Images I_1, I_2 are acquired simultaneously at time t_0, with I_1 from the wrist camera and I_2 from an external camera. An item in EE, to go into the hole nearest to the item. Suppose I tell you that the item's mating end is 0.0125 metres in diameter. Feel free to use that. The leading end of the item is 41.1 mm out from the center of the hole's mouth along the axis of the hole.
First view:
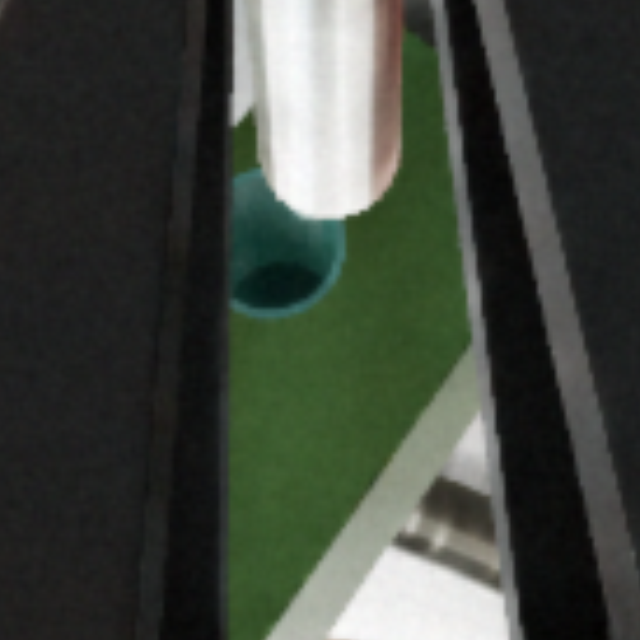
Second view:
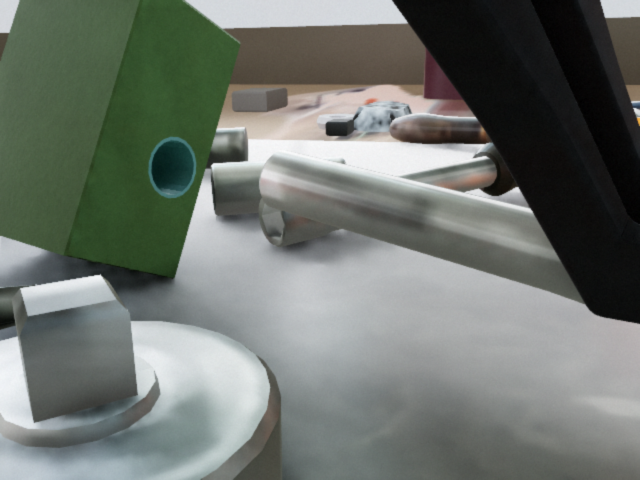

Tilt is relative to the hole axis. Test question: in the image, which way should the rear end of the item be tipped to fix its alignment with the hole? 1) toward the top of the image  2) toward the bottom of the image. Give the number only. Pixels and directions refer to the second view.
1
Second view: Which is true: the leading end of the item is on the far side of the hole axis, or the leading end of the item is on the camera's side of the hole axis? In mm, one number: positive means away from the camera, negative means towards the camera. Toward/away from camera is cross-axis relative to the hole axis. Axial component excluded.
-8
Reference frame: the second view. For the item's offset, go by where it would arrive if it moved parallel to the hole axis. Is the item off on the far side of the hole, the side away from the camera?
No
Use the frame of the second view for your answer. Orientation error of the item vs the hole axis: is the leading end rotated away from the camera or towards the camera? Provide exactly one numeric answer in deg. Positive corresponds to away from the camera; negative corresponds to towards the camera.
-3
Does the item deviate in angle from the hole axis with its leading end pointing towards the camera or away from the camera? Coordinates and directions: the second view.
towards
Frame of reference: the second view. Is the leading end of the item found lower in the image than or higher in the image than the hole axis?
higher
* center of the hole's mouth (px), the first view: (271, 241)
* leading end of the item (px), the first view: (329, 156)
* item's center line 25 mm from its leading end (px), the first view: (325, 19)
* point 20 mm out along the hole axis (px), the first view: (263, 181)
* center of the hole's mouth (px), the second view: (173, 167)
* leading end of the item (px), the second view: (273, 177)
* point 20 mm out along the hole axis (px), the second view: (228, 175)
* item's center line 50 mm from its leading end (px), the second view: (499, 238)
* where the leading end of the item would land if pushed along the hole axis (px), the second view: (148, 160)
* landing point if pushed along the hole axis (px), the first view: (335, 284)
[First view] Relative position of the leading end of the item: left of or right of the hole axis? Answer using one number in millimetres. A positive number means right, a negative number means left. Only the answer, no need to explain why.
6
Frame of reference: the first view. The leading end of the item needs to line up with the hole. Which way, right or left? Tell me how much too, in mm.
left, 6 mm
